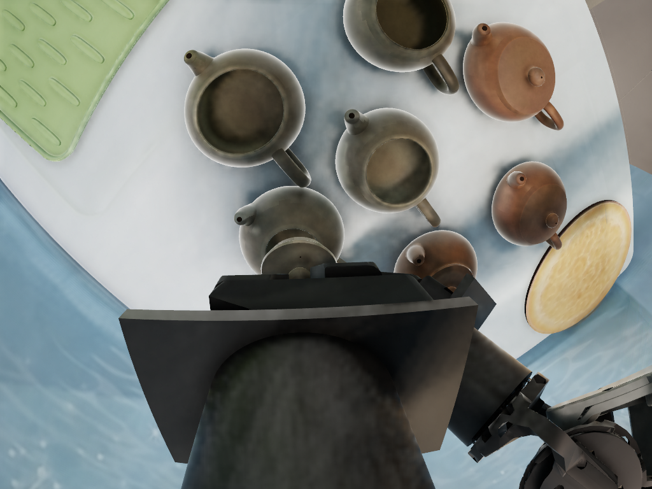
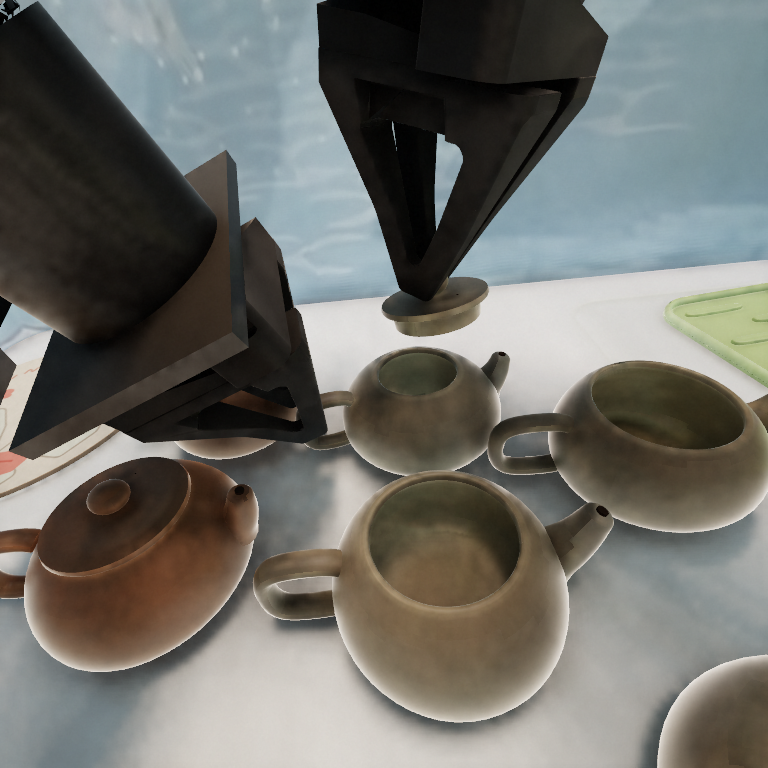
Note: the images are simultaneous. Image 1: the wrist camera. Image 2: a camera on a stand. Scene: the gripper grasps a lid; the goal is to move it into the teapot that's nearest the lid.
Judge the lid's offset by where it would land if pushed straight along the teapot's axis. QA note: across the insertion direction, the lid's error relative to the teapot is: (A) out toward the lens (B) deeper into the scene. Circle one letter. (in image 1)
A
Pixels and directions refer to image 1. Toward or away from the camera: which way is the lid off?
Toward the camera
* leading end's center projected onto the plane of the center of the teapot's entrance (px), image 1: (296, 234)
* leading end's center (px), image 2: (437, 318)
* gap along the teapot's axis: 33.6 mm
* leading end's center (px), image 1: (298, 259)
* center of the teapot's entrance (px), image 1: (293, 253)
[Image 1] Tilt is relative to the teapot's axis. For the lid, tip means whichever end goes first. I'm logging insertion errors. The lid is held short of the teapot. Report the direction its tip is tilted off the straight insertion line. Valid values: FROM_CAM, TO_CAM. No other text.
TO_CAM
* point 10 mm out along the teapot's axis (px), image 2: (415, 353)
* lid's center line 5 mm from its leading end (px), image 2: (435, 307)
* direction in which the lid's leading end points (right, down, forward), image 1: [-0.09, -0.63, 0.77]
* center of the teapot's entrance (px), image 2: (416, 370)
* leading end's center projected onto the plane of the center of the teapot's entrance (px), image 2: (440, 383)
